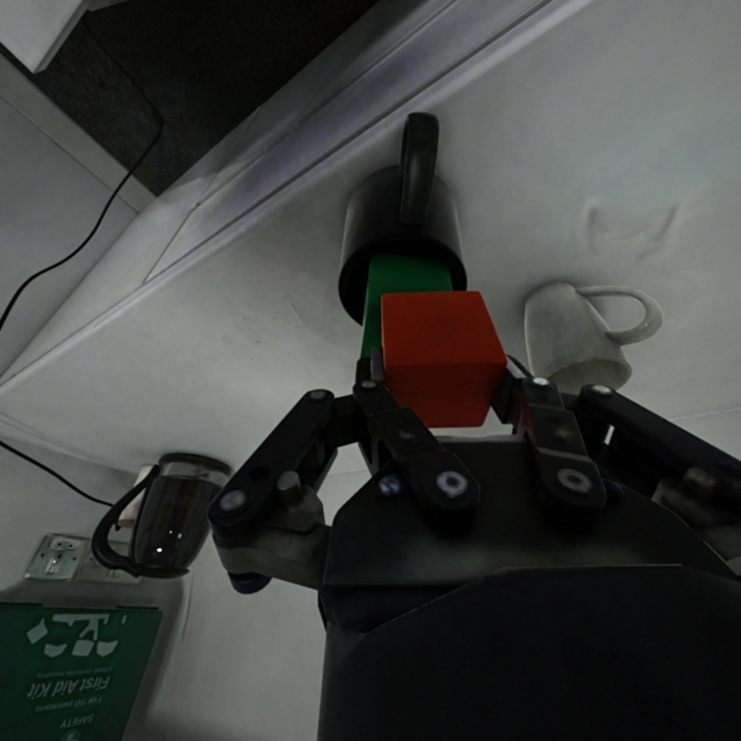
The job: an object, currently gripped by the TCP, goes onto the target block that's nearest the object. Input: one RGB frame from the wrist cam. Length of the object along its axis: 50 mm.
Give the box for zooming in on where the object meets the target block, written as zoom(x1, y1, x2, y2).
zoom(300, 180, 550, 430)
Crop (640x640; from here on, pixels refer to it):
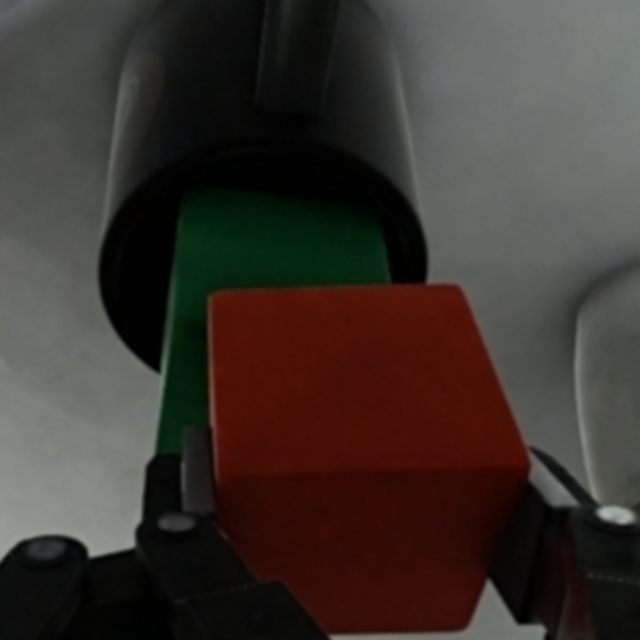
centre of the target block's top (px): [266, 410]
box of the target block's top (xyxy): [152, 322, 402, 482]
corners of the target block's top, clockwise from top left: [172, 322], [402, 348], [341, 482], [152, 462]
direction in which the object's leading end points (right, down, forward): [0.00, -0.74, 0.67]
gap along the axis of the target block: 4.3 mm
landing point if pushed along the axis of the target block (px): [322, 365]
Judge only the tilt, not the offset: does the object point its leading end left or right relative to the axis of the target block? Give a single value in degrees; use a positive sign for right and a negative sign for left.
-4
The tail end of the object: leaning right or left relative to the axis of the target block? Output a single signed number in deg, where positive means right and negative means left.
+4
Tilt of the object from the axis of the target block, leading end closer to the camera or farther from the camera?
farther
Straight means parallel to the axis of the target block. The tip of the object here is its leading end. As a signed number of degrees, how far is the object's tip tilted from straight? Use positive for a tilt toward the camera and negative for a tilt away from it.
-6°
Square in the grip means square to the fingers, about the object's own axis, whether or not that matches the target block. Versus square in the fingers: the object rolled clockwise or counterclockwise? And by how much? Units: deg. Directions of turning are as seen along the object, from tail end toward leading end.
1° counterclockwise
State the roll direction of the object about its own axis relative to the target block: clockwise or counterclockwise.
counterclockwise
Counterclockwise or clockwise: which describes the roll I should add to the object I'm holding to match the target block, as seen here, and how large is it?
Clockwise, 9°.
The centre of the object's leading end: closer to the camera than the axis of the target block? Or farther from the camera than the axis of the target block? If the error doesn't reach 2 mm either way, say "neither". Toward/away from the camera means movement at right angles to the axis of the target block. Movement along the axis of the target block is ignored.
closer
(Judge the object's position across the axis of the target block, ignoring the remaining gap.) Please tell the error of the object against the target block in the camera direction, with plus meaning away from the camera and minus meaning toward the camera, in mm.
-14.2 mm
